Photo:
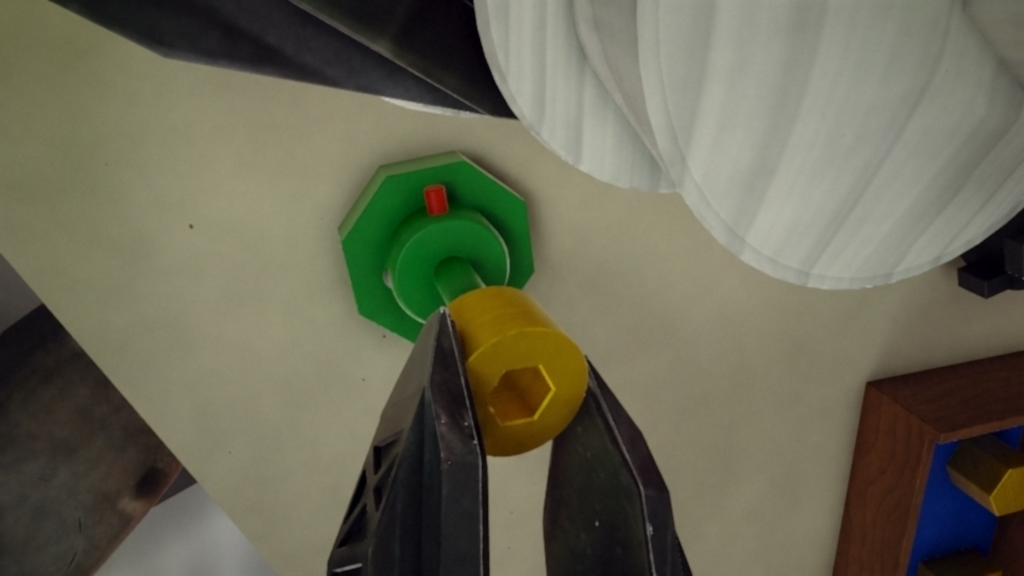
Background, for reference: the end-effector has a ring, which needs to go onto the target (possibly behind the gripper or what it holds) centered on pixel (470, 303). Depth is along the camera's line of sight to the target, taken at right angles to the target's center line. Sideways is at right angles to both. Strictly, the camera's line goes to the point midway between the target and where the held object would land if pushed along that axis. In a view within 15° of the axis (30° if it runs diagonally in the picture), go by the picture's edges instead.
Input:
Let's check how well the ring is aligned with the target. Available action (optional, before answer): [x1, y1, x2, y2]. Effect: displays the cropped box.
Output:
[390, 270, 580, 460]
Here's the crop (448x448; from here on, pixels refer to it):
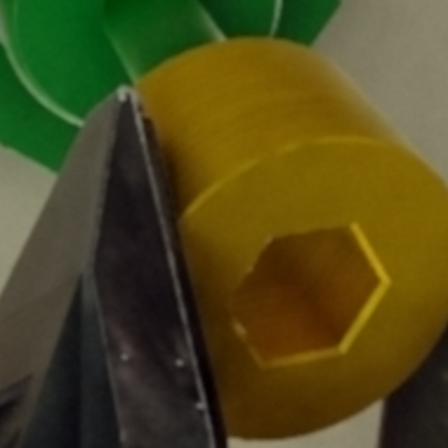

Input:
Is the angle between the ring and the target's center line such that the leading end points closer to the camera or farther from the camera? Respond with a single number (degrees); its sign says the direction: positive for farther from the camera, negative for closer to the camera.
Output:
-6

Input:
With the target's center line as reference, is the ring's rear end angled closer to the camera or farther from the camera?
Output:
Farther

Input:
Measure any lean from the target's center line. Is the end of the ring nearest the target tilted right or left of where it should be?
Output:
left

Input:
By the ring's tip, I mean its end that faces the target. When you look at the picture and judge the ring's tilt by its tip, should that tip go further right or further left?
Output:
The tip should go further right.

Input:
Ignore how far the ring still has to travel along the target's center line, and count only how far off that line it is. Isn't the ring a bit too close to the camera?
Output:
No

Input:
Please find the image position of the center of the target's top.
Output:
[189, 77]

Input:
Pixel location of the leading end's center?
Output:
[227, 182]

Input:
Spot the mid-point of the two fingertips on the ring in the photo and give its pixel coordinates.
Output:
[261, 166]

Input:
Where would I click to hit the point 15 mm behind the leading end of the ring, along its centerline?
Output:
[297, 282]

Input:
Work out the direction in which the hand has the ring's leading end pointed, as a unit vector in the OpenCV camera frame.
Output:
[-0.37, -0.42, 0.83]

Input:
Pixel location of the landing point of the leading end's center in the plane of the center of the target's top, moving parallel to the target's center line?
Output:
[179, 101]
